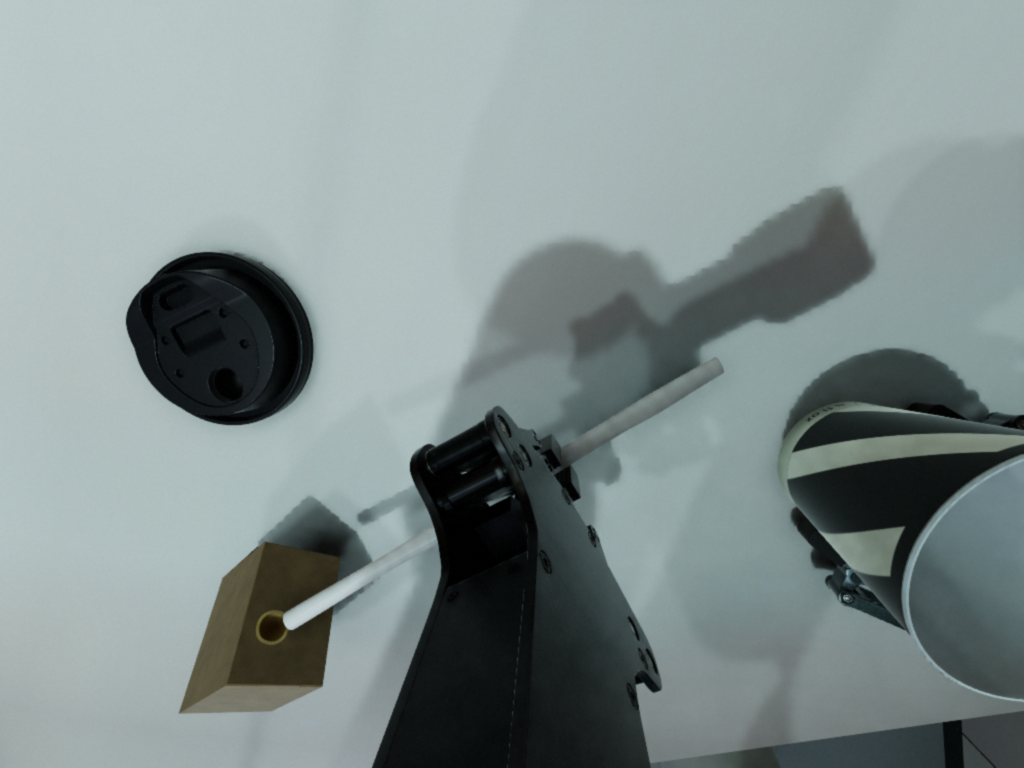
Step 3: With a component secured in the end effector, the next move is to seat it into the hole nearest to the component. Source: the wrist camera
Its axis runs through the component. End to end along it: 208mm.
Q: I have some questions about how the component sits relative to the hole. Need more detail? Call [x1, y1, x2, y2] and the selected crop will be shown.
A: [220, 560, 340, 680]
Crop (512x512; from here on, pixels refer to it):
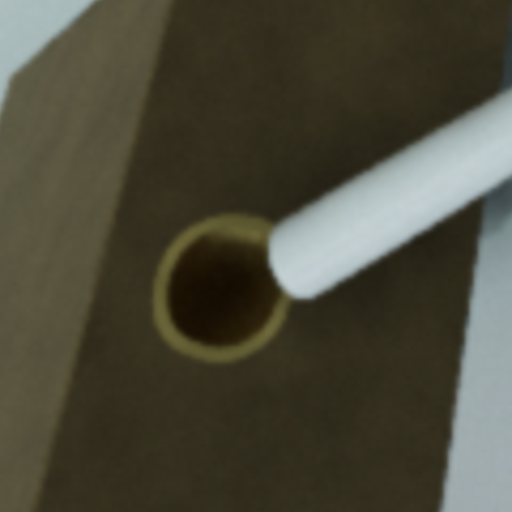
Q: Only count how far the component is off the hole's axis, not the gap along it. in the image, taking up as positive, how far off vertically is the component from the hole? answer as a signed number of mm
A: -2 mm
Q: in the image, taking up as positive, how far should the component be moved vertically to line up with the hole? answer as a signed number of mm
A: +2 mm
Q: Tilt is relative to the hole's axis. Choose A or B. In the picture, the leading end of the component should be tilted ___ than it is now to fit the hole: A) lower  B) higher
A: B
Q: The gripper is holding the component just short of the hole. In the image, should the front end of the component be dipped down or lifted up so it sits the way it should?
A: up
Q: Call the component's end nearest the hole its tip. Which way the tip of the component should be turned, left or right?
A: It should be turned to the right.
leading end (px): [298, 259]
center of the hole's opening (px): [227, 285]
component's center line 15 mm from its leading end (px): [427, 181]
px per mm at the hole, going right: 9.7
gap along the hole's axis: 15 mm
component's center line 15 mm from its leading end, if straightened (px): [375, 208]
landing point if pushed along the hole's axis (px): [226, 305]
